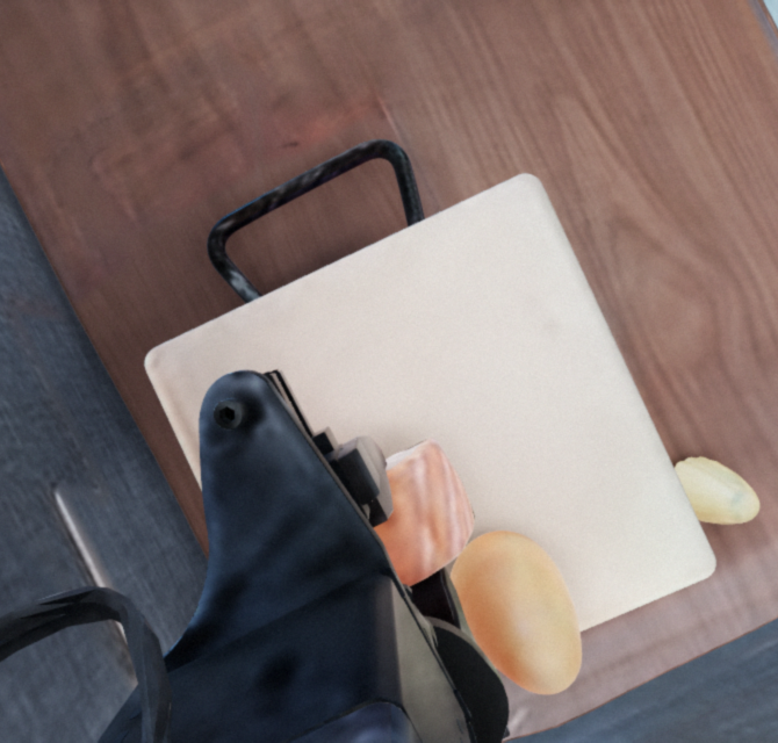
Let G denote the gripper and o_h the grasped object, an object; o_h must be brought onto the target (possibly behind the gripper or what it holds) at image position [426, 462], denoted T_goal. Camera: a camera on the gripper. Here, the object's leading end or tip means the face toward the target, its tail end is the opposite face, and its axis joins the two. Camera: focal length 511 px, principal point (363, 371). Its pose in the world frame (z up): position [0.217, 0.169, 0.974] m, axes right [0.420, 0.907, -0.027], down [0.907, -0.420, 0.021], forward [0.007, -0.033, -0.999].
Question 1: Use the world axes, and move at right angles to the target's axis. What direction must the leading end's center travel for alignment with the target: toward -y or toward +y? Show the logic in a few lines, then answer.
Move to the right ≈ 14.3 mm, along [0.42, 0.91, 0.00]
Move toward the bottom of the picture ≈ -12.5 mm, along [0.91, -0.42, 0.00]
y: 14.3 × 0.91 + -12.5 × -0.42 = 18.3 mm
So: +y

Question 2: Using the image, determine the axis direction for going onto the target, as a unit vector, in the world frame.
[0.00, 0.00, -1.00]

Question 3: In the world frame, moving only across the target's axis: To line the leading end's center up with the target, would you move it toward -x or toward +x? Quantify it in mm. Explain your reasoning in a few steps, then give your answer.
Move to the right ≈ 14.3 mm, along [0.42, 0.91, 0.00]
Move toward the bottom of the picture ≈ -12.5 mm, along [0.91, -0.42, 0.00]
x: 14.3 × 0.42 + -12.5 × 0.91 = -5.4 mm
So: -x, 5.4 mm

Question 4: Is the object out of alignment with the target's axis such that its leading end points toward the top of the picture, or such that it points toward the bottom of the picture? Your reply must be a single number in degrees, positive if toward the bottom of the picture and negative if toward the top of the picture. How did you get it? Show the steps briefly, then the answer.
Leading end at (383, 512)
20 mm back along its center line: (383, 535)
If it were straight, that would be at (384, 535)
The difference has a component of 0.1 px toward the bottom of the picture
At about 3.8 px/mm, that's 0.1 / 3.8 = 0.0 mm
Its tail end leans asin(0.0 / 20) = 0° that way
So: 0

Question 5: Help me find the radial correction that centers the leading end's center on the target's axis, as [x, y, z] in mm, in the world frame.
[-5.4, 18.3, 0.0]

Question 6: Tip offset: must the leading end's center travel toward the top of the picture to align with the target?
Yes

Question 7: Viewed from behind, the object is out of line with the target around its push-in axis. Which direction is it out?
Counterclockwise

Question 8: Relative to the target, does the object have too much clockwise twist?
No.
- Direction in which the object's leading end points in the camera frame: [0.04, -0.02, 1.00]
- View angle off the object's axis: 17 degrees
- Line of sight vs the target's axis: 12 degrees
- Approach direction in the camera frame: [0.03, -0.02, 1.00]

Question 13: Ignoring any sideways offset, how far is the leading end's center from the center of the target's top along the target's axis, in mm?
Can't tell exactly when looking along the axis: roughly 3 to 21 mm. A look from the side would help.
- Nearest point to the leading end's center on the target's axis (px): (431, 471)
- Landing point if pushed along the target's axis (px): (383, 499)
